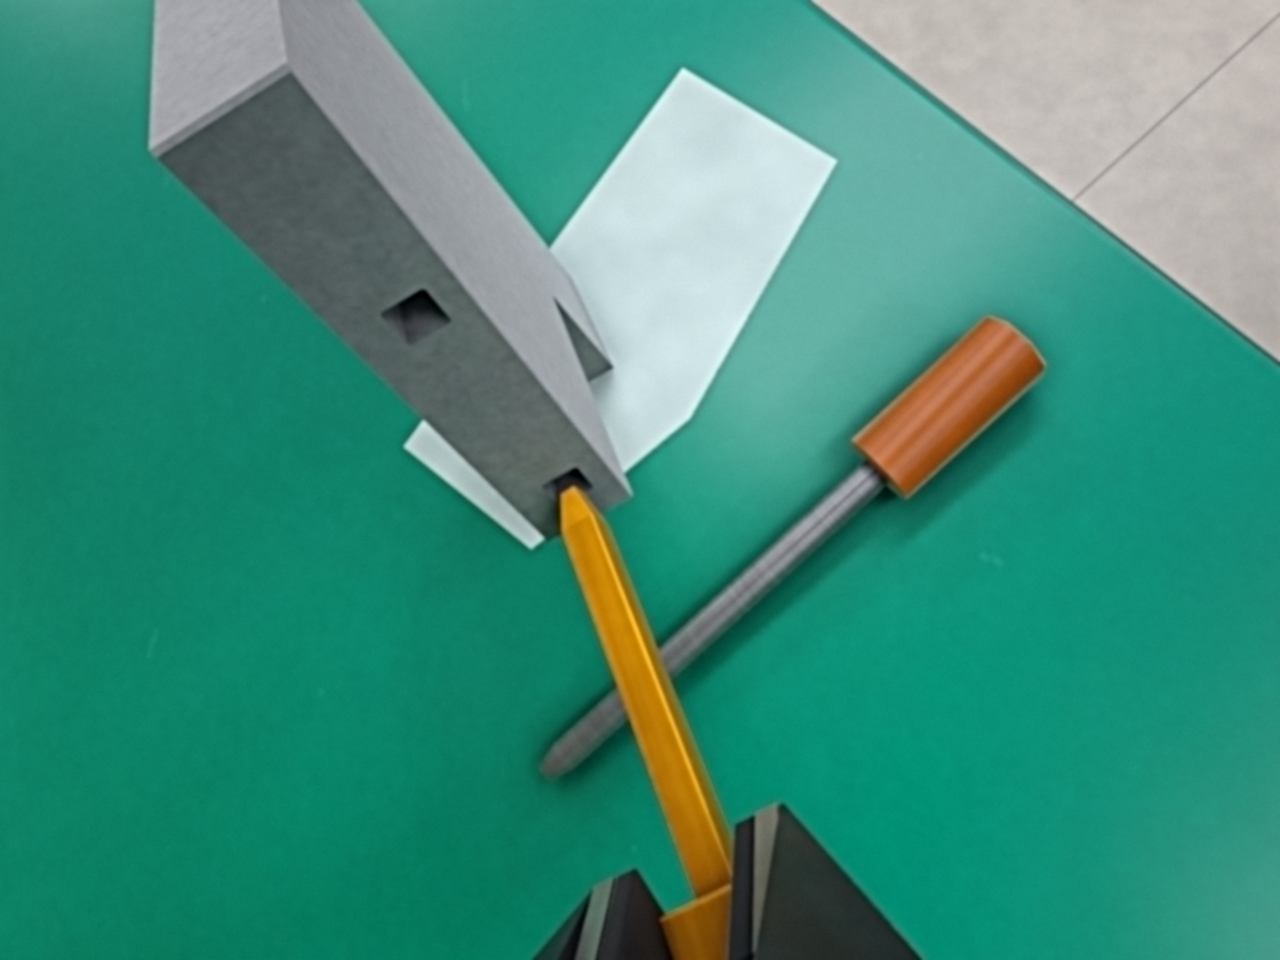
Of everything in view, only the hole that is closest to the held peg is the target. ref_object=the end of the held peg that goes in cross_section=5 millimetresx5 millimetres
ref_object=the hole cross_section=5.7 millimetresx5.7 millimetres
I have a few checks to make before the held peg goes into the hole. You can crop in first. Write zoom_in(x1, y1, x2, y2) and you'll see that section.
zoom_in(430, 390, 730, 690)
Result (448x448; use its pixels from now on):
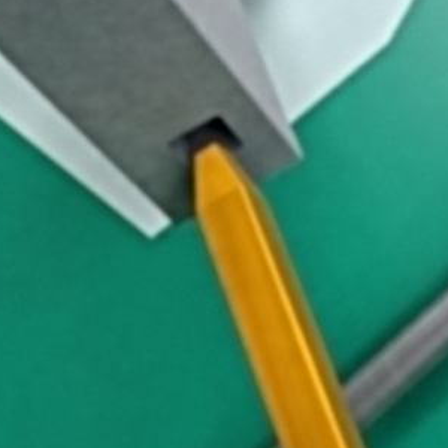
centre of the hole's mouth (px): [205, 144]
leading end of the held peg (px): [210, 152]
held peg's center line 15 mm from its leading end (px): [264, 292]
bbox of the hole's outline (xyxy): [164, 114, 245, 173]
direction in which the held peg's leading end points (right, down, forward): [-0.34, -0.80, 0.50]
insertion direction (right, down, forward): [-0.30, -0.73, 0.62]
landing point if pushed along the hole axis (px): [202, 130]
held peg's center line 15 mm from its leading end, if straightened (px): [255, 282]
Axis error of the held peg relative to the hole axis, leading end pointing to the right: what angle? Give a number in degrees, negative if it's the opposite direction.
-2
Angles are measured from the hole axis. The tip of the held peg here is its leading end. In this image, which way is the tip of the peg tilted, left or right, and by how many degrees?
Left, 2 degrees
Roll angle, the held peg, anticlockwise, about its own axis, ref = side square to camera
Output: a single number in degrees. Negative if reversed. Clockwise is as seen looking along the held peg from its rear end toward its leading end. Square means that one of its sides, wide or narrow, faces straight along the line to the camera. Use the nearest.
19
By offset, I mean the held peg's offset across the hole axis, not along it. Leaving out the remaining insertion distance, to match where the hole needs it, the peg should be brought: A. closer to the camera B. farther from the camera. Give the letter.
B
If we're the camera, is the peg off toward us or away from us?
toward us
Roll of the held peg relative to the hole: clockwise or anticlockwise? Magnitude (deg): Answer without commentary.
5° anticlockwise
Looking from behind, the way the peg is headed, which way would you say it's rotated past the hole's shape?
Counterclockwise.
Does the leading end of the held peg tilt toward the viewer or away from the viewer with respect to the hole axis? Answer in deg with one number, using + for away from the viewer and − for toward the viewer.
-8
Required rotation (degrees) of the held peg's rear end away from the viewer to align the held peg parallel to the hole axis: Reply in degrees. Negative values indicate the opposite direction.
-8
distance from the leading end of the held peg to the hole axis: 2 mm
